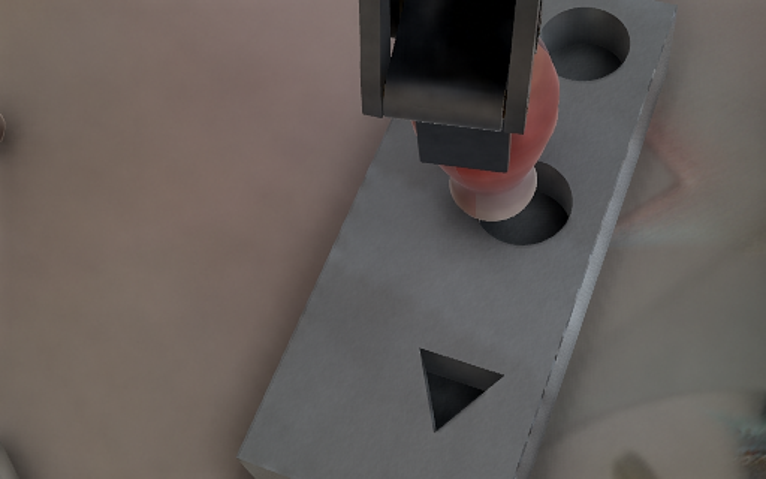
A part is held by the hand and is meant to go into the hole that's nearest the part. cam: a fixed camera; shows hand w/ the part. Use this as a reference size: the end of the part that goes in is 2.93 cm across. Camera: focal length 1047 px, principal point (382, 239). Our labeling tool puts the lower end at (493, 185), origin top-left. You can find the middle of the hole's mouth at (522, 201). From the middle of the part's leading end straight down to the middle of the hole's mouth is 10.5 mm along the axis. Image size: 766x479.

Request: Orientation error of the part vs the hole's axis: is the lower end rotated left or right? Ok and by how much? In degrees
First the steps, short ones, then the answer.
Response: Lower end at (493, 185)
10 mm back along its center line: (491, 169)
If it were straight, that would be at (492, 169)
The difference has a component of 0.4 px left
At about 3.22 px/mm, that's 0.4 / 3.22 = 0.1 mm
Its back end leans asin(0.1 / 10) = 1° that way, so its lower end points right
Answer: 1° right

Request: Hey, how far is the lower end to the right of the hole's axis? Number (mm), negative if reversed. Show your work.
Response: Lower end at (493, 185), hole at (522, 201)
Gap along the axis ≈ 10.5 mm
Pushed straight in, it lands at (495, 202)
Its miss has a component of 27.8 px left
Scale that way ≈ 3.07 px/mm
Offset = 27.8 / 3.07 = 9.1 mm
Answer: -9.1

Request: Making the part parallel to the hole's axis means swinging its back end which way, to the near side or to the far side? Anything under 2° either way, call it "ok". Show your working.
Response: If it were straight, the part would be seen about 31° from end-on
It's seen about 31° from end-on
Its back end leans 31 - 31 = 0°
Answer: ok

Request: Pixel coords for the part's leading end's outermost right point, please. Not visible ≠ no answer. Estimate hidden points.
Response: (535, 182)

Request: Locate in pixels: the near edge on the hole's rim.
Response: (526, 245)

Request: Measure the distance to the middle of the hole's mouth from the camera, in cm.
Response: 34.7 cm

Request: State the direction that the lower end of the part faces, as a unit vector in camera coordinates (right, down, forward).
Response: [0.15, 0.47, 0.87]

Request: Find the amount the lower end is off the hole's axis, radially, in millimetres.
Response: 9.1
